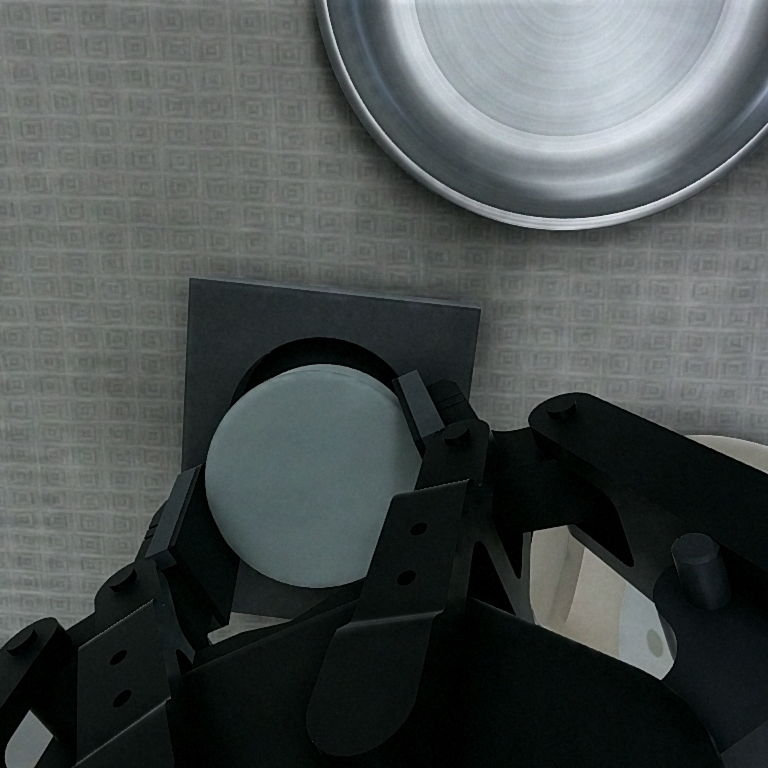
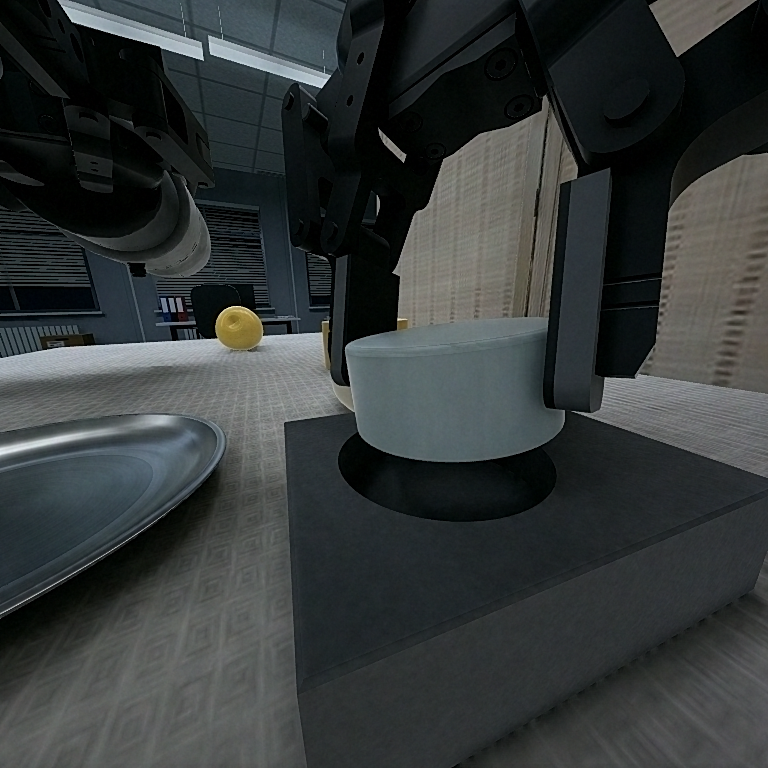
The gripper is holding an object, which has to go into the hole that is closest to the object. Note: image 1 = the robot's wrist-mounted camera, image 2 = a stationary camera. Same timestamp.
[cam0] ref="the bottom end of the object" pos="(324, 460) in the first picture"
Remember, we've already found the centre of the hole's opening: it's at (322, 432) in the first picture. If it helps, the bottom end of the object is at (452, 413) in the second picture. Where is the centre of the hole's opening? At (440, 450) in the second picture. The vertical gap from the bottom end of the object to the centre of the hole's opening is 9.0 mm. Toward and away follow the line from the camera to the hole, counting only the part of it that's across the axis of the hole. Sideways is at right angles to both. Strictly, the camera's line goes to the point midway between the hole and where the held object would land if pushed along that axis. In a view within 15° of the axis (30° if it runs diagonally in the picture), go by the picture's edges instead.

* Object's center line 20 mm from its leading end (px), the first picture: (316, 479)
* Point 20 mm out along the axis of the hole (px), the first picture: (310, 454)
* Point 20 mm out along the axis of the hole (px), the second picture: (441, 377)
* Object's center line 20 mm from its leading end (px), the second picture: (446, 339)
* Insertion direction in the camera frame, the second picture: [0.03, 0.97, 0.25]
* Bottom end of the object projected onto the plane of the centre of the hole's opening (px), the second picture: (451, 443)
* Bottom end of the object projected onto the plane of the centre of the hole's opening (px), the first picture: (329, 451)

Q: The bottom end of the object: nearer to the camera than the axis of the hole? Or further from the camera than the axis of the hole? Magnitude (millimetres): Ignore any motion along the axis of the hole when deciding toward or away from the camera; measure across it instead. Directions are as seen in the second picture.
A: Further, 5 mm

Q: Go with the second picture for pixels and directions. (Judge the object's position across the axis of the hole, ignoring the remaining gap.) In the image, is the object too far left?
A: No

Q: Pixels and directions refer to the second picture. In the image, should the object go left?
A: Yes

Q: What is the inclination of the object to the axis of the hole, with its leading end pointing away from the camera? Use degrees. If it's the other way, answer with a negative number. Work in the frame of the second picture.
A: 1

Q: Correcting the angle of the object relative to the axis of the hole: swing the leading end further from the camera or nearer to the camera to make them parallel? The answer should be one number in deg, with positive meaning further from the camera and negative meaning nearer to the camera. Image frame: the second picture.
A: -1

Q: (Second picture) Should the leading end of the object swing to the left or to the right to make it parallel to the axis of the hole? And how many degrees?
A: Left, 6°

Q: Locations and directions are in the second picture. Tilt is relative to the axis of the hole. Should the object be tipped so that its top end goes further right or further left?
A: right
